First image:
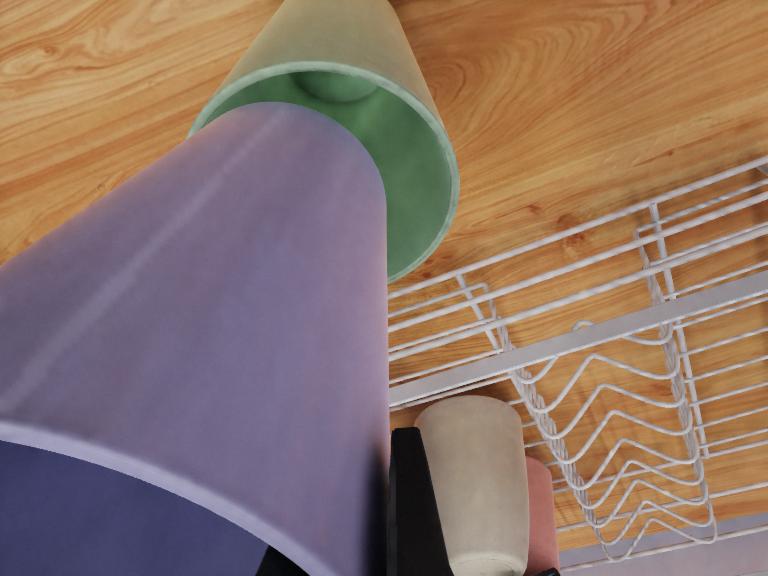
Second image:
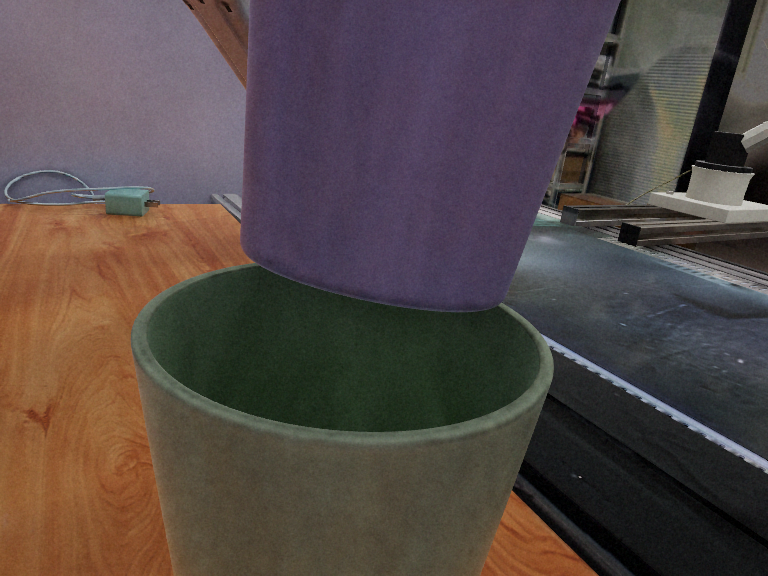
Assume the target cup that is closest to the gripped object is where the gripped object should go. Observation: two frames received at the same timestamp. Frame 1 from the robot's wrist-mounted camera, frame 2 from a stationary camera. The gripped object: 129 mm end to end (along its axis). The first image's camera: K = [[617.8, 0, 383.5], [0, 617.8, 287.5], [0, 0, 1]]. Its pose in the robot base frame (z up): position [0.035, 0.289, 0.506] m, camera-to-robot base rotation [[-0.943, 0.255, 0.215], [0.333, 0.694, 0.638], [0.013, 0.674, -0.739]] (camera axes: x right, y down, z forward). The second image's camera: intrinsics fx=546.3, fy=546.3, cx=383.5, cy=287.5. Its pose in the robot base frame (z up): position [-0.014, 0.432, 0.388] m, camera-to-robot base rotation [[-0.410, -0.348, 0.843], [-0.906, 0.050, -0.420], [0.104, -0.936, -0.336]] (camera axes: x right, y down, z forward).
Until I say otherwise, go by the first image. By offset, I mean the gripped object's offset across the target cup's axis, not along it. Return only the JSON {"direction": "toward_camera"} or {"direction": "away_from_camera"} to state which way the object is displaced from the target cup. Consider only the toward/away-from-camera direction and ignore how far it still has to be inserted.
{"direction": "toward_camera"}
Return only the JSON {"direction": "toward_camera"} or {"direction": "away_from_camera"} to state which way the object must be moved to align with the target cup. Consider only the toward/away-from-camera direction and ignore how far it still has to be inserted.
{"direction": "away_from_camera"}
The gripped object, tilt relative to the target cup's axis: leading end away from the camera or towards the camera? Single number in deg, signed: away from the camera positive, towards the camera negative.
5
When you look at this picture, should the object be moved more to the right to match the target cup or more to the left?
right
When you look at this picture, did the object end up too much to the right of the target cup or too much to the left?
left
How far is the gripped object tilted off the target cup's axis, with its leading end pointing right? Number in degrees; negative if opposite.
8
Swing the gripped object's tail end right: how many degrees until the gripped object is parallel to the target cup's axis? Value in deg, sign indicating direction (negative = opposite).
8
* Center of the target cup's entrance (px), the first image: (321, 196)
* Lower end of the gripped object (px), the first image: (287, 198)
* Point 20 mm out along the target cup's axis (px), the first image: (317, 234)
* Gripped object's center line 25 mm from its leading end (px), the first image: (266, 240)
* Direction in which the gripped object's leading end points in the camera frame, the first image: [0.10, -0.58, 0.81]
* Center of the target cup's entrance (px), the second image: (349, 320)
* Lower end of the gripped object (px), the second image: (372, 273)
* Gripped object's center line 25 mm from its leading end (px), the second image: (395, 165)
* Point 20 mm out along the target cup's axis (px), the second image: (357, 231)
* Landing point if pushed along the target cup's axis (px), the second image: (369, 305)
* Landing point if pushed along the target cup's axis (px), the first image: (289, 183)
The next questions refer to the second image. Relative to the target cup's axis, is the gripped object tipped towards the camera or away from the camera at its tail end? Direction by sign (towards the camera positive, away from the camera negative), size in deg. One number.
-7
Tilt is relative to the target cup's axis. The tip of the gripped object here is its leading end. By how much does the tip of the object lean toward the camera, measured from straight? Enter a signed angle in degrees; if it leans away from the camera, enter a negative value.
7°
